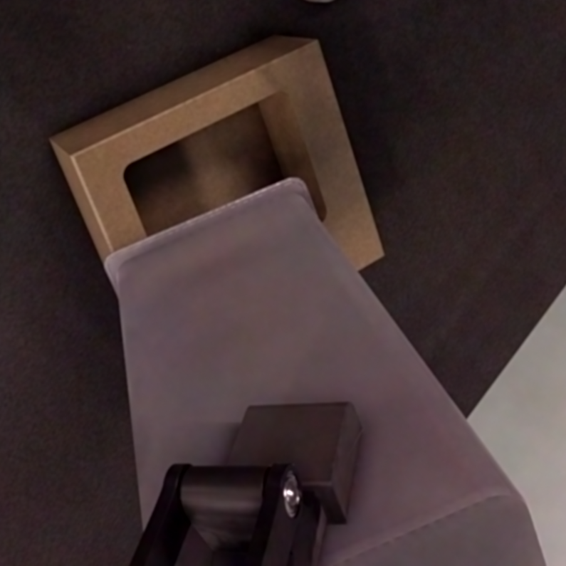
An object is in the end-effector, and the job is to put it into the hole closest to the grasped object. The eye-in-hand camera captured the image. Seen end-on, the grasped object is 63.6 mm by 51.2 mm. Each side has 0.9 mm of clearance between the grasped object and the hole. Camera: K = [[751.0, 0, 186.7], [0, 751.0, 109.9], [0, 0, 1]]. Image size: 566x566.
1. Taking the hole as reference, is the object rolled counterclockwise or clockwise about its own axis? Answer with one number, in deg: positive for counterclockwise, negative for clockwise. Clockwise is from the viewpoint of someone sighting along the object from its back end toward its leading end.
1.9

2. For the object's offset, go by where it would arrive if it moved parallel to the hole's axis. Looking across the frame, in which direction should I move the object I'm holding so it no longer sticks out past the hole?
To the right.

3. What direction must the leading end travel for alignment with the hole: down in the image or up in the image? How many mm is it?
18.8 mm up

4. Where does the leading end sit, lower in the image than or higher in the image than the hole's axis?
Lower

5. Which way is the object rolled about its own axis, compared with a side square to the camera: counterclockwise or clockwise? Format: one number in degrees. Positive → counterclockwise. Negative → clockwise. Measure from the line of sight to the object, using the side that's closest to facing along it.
1.3

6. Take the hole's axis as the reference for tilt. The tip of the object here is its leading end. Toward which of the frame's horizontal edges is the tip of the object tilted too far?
Toward the top edge

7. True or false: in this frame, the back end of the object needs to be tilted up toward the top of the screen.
True

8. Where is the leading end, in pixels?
(230, 285)

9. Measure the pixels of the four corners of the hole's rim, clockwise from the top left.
(118, 168), (286, 87), (329, 218), (174, 305)

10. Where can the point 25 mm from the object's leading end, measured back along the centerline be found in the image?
(247, 329)

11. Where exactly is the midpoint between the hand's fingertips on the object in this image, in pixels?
(349, 543)

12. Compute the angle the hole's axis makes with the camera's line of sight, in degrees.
29.4

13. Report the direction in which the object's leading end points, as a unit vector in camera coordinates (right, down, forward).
[-0.13, -0.25, 0.96]

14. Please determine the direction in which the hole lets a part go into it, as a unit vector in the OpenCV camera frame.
[-0.38, -0.14, 0.92]

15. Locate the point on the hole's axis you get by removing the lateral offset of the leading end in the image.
(275, 220)

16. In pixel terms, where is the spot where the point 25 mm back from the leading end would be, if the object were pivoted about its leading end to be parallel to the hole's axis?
(270, 318)

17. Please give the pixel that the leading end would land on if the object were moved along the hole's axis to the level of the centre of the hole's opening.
(191, 253)

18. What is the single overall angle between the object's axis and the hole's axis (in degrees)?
15.6
